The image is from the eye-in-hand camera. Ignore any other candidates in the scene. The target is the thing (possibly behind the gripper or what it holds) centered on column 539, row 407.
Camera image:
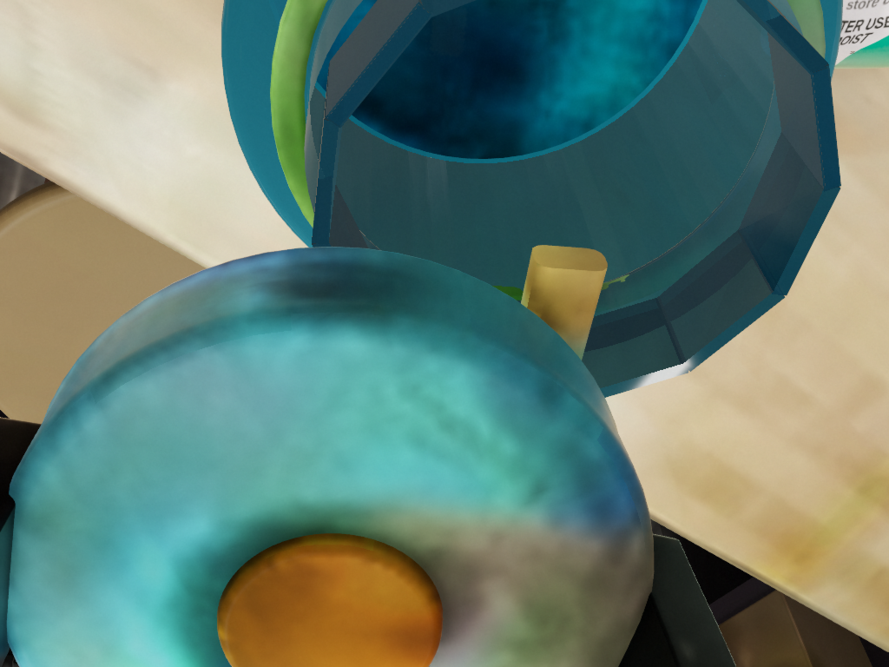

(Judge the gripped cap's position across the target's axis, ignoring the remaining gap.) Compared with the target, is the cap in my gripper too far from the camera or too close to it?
It's too far from the camera.
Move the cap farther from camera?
No
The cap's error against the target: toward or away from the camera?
Away
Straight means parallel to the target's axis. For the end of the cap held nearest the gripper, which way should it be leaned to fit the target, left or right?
left
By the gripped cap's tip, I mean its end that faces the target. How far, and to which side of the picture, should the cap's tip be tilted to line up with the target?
2° to the right
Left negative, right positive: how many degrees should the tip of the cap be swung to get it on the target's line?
2°
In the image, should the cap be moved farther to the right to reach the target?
Yes
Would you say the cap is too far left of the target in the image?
Yes
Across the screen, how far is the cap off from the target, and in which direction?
26.4 mm to the left
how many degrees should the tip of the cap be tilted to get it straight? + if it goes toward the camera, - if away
+13°
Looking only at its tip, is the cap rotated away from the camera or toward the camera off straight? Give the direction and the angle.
Away from the camera, 13°
